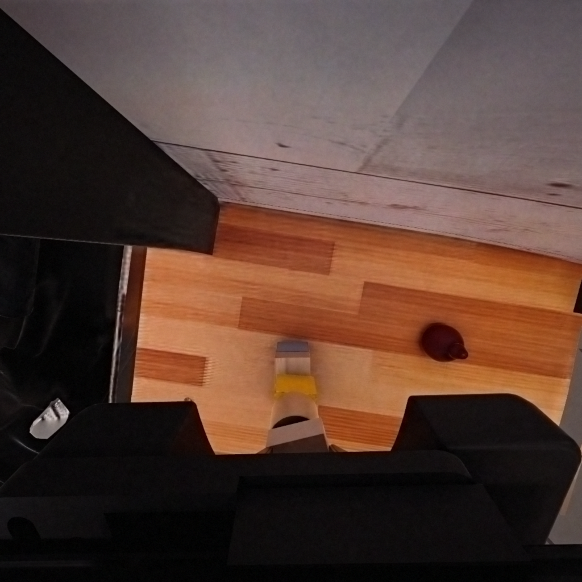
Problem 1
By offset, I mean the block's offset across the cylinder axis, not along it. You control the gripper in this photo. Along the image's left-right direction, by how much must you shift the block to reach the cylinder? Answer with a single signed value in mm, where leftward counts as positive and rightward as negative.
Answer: +3 mm
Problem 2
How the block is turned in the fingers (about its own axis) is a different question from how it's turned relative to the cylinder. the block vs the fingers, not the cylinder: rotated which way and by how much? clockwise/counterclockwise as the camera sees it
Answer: counterclockwise, 13°
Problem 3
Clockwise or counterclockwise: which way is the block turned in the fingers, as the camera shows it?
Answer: counterclockwise
